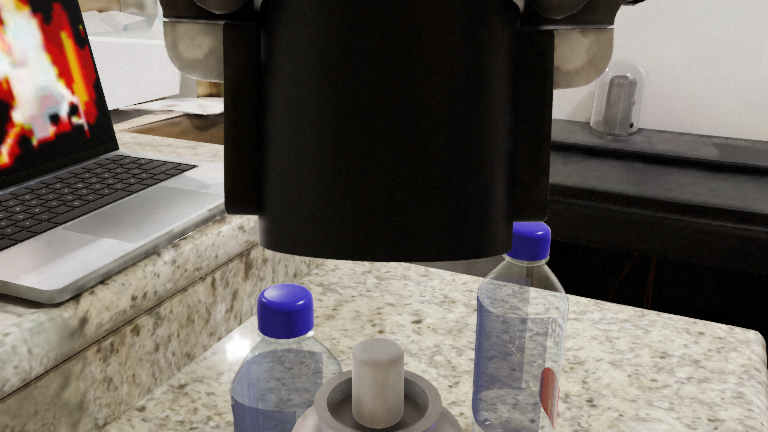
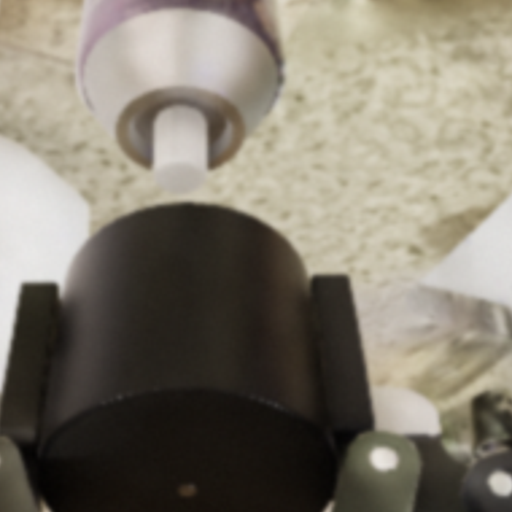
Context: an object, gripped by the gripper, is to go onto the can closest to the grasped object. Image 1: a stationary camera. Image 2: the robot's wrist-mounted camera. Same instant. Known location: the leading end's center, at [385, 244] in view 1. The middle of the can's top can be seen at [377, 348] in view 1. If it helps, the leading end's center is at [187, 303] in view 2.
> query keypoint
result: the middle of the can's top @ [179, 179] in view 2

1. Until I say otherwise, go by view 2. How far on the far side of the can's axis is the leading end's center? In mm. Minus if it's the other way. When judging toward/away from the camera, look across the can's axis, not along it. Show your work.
View 2: leading end at [187, 303], can at [179, 179]
View 1: leading end at [385, 244], can at [377, 348]
Let g be the gap along the axis, d the offset away from view 2's camera, and s the offset to the right in view 2
s ≈ 1.7 mm
In view 2 it looks 25.4 mm out along the axis: 0.76 g + 0.65 d = 25.4
In view 1 it looks 21.0 mm out along the axis: 0.86 g - 0.51 d - 0.03 s = 21.0
Solving: g = 28.1 mm, d = 6.2 mm
=> +6.2
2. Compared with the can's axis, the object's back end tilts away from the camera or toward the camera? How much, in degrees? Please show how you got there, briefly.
If it were straight, the object would be seen about 58° from end-on
It's seen about 42° from end-on
Its back end leans 58 - 42 = 16° toward the camera, so its leading end points away from the camera
=> toward, 16°
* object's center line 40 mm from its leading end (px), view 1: [389, 46]
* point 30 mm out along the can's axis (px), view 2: [178, 294]
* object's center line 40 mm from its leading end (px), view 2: [187, 456]
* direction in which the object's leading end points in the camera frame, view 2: [0.02, -0.62, 0.79]
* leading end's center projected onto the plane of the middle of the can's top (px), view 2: [187, 197]
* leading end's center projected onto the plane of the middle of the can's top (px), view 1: [384, 363]
